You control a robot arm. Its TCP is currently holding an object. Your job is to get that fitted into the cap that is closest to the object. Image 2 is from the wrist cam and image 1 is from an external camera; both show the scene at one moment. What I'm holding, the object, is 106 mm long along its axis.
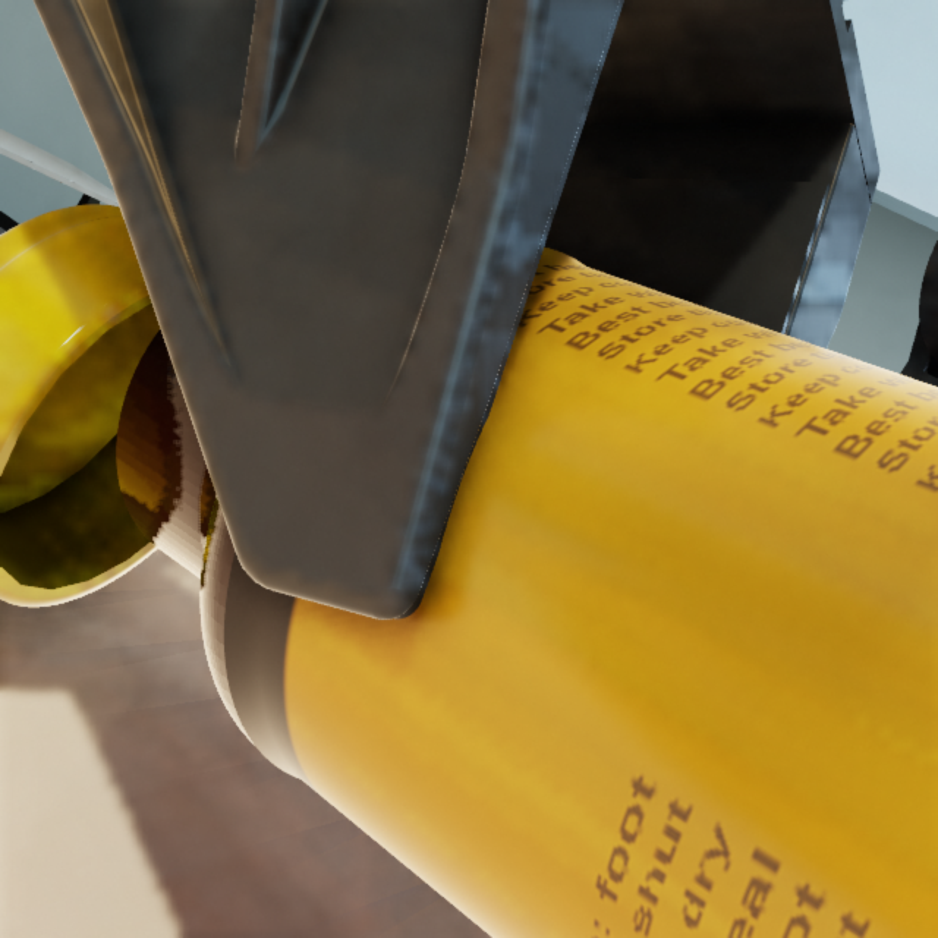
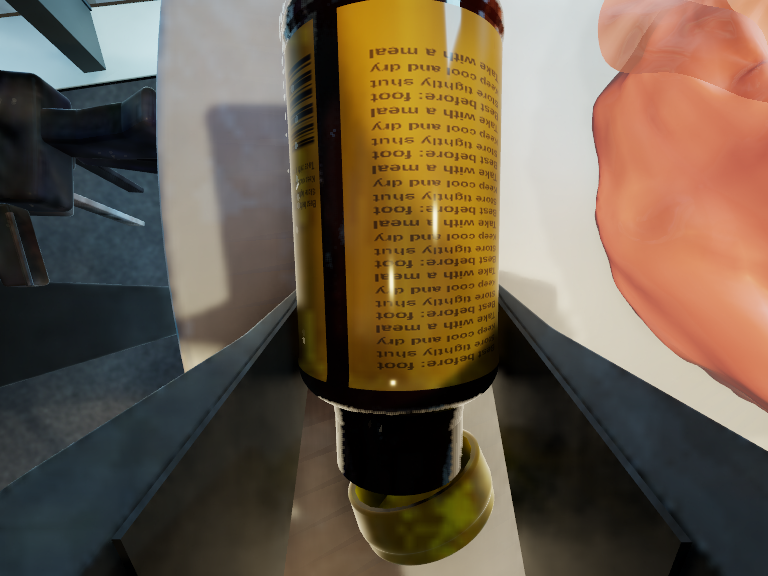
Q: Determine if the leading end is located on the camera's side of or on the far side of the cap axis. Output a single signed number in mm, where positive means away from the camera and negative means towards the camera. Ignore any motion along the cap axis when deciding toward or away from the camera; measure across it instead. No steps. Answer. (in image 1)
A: 0

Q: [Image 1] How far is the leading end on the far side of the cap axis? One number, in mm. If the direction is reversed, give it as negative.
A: 0

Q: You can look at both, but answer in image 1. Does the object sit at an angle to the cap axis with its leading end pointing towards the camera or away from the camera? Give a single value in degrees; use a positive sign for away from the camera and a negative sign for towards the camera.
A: 20

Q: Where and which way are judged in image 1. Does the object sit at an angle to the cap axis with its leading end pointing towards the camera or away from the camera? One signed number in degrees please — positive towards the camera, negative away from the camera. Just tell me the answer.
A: -20

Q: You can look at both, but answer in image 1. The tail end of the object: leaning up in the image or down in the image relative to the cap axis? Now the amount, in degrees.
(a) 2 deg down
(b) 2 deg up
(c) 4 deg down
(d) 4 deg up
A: d
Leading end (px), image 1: [261, 417]
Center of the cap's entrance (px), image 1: [139, 444]
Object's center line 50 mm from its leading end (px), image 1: [676, 649]
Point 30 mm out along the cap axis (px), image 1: [368, 616]
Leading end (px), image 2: [399, 453]
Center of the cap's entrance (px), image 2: [412, 463]
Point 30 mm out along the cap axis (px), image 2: [374, 368]
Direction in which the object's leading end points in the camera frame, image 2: [0.02, 0.99, 0.12]
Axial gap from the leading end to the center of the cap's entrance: 9 mm
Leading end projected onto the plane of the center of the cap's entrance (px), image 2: [411, 483]
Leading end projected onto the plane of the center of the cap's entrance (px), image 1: [198, 372]

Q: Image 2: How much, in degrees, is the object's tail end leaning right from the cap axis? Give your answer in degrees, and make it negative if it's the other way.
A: 19

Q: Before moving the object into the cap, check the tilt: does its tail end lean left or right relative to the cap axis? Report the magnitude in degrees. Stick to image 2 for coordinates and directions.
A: Right, 19 deg
